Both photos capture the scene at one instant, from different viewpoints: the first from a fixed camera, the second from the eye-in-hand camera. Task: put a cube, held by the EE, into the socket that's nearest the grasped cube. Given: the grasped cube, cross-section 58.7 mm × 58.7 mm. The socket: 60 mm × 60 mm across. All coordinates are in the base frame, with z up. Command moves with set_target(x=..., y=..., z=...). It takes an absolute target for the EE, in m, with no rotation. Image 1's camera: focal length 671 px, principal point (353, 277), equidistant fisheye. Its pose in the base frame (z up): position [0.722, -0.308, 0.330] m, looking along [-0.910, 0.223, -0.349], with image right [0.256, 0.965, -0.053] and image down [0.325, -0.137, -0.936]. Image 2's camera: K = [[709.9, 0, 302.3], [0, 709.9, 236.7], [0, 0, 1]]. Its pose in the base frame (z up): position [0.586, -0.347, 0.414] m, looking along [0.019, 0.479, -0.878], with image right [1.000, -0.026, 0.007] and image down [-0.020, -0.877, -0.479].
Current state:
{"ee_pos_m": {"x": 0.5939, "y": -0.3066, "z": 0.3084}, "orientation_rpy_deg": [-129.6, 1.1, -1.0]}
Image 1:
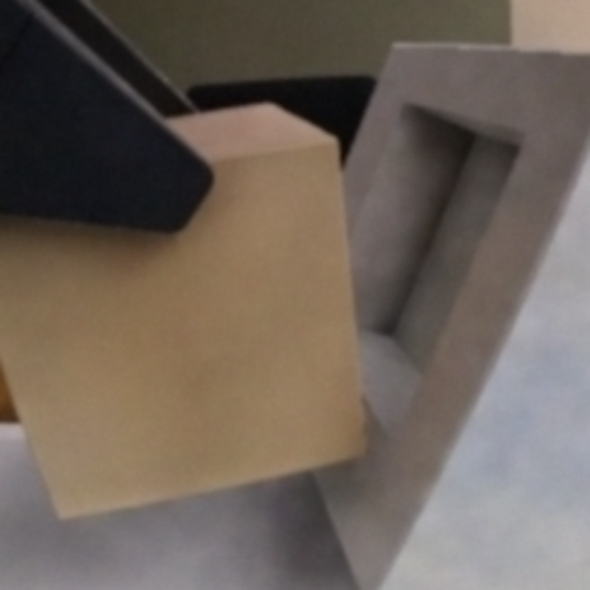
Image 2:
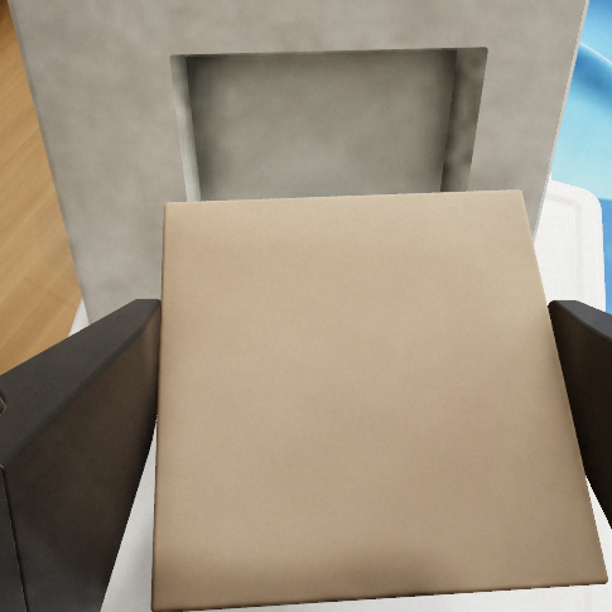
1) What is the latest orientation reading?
[-129.6, 1.1, -1.0]

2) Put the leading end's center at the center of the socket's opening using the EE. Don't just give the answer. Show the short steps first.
Now at {"x": 0.5939, "y": -0.3066, "z": 0.3084}
Move by {"x": -0.0003, "y": 0.0189, "z": 0.0003}
x: 0.5939 - 0.0003 = 0.5936
y: -0.3066 + 0.0189 = -0.2877
z: 0.3084 + 0.0003 = 0.3087
Answer: set_target(x=0.5936, y=-0.2877, z=0.3087)
